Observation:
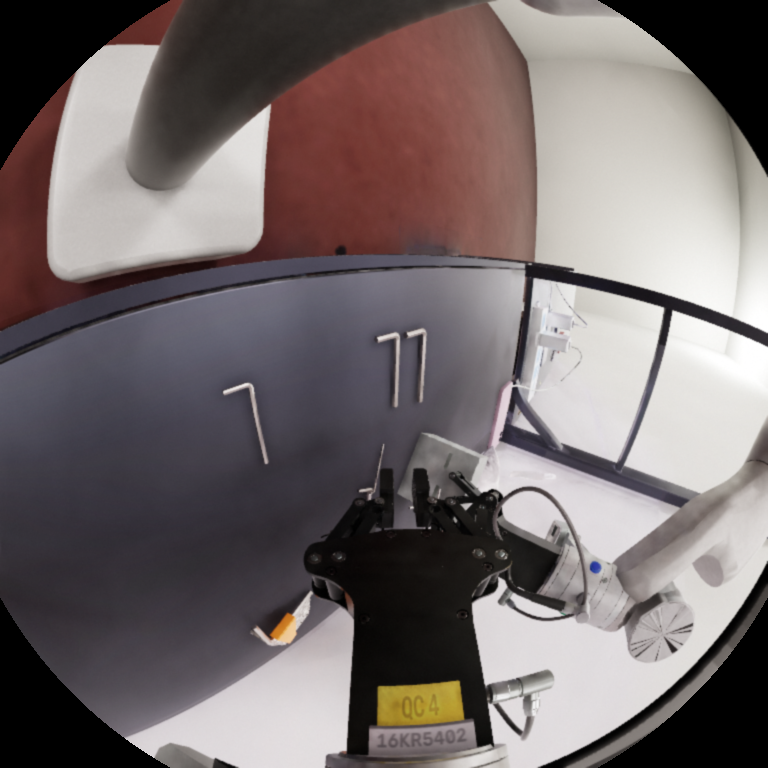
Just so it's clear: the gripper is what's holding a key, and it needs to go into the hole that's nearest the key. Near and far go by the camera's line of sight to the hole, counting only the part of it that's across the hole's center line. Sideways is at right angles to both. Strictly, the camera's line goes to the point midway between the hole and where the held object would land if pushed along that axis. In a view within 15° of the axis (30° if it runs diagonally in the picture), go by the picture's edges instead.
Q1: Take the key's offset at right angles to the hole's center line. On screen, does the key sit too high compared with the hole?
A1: No
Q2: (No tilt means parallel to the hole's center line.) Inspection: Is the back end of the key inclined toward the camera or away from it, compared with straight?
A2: The back end is inclined 3° away from the camera.
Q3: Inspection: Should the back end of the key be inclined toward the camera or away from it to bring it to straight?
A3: The back end should be inclined 3° toward the camera.
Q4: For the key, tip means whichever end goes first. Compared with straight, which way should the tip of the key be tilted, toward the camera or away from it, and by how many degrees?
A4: Away from the camera, 3°
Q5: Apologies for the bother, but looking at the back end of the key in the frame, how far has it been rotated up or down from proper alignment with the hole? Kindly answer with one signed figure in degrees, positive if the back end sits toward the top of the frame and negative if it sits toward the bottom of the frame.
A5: +4°
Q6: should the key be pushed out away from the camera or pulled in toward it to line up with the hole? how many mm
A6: pushed out away from the camera, 5.1 mm
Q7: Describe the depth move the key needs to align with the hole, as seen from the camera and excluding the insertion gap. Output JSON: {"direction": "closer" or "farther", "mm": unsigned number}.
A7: {"direction": "farther", "mm": 5.1}
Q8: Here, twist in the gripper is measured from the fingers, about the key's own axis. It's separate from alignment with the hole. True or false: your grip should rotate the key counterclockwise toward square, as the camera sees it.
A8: False
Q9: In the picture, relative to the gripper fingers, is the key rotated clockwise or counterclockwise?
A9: It's rotated counterclockwise.
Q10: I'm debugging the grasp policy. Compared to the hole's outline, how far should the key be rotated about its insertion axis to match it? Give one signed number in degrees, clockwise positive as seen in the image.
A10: 13°
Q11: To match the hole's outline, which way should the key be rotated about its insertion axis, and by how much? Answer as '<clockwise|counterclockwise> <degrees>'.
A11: clockwise 13
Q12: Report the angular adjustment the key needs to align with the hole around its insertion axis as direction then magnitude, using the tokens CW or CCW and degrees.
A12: CW 13
